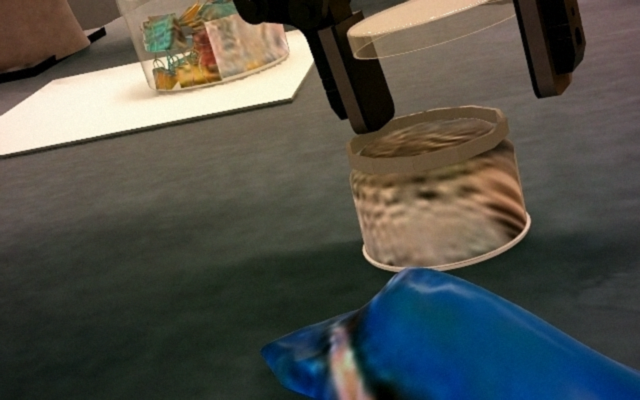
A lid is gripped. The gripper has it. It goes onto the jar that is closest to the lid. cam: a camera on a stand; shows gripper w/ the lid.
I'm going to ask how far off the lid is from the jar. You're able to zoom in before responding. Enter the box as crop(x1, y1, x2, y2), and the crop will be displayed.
crop(260, 0, 640, 380)
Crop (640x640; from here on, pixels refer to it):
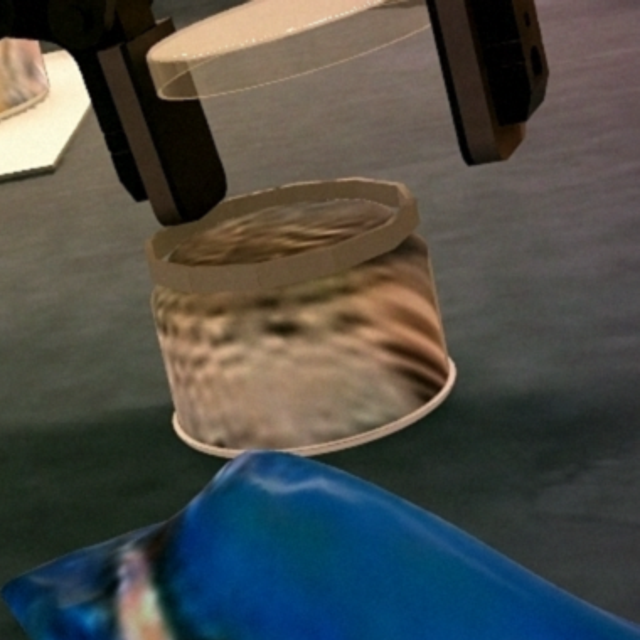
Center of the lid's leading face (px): (305, 46)
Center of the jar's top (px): (277, 221)
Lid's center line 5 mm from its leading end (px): (298, 21)
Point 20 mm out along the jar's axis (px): (256, 119)
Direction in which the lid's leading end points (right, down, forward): [0.31, 0.92, 0.26]
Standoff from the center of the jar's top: 29.4 mm
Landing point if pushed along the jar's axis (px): (334, 194)
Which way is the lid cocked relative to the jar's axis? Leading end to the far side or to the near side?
Near side
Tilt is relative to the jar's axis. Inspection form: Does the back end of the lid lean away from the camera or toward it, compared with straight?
The back end leans 2° away from the camera.
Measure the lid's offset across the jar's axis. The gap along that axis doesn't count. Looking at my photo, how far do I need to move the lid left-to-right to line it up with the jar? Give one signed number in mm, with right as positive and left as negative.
-11.7 mm
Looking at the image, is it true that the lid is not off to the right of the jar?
No
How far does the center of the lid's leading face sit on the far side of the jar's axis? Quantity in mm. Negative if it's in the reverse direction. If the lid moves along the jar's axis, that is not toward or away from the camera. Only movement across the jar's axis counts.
+10.6
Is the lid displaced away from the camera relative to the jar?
Yes
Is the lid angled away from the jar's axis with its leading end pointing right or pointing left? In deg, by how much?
5° right
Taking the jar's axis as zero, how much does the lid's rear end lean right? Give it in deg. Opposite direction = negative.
-5
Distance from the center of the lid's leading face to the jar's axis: 15.8 mm
